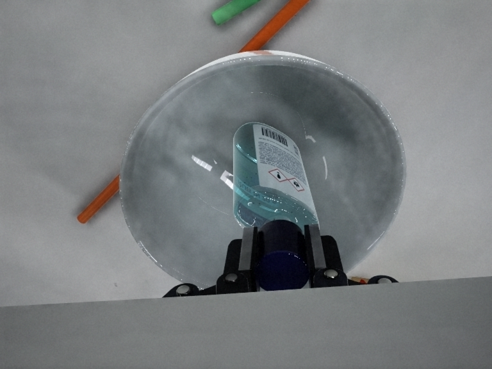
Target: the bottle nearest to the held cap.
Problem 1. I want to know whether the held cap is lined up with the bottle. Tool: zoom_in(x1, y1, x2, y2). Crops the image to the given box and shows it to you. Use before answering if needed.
zoom_in(220, 190, 350, 320)
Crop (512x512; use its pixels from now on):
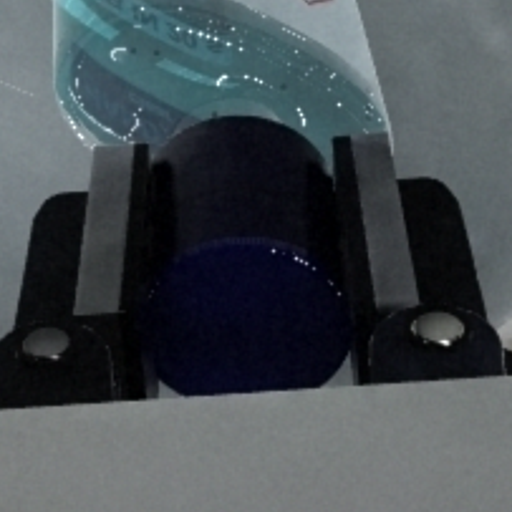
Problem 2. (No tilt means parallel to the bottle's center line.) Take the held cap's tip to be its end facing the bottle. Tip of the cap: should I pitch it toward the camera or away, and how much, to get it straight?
Toward, 6°
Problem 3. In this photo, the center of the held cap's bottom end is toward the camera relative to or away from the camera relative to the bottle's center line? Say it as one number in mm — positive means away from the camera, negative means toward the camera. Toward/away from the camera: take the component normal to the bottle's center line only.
-2
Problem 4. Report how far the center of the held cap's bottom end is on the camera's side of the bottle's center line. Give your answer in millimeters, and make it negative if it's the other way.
2
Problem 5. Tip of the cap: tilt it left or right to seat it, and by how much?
Left by 3°
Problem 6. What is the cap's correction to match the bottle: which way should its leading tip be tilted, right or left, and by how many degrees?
Left, 3 degrees
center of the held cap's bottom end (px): [238, 194]
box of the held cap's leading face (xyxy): [142, 113, 333, 270]
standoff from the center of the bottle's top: 12 mm
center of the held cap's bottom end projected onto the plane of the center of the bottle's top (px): [229, 134]
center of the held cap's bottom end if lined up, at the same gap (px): [239, 204]
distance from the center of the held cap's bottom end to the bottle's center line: 2 mm
